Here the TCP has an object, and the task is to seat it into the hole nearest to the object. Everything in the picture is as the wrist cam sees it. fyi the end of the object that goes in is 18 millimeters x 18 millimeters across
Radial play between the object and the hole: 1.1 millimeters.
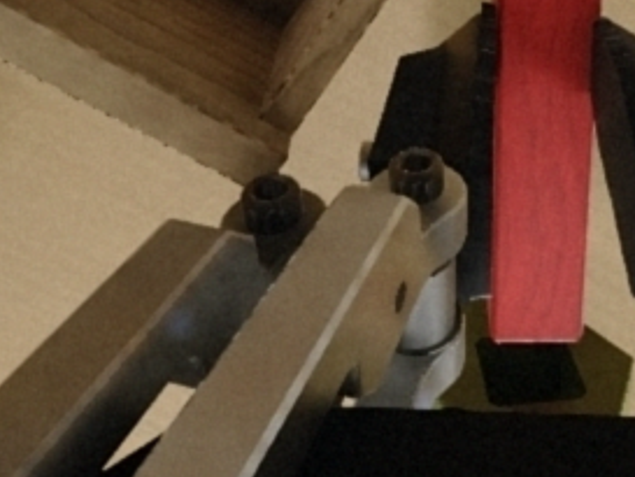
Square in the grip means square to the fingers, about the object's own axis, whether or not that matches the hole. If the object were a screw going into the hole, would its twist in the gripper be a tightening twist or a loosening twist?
It would be a loosening twist of 5 degrees.
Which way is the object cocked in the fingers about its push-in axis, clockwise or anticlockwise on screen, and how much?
anticlockwise, 5°
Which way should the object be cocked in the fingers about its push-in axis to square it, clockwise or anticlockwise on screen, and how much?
clockwise, 5°
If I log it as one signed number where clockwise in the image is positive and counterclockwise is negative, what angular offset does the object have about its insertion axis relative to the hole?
6°
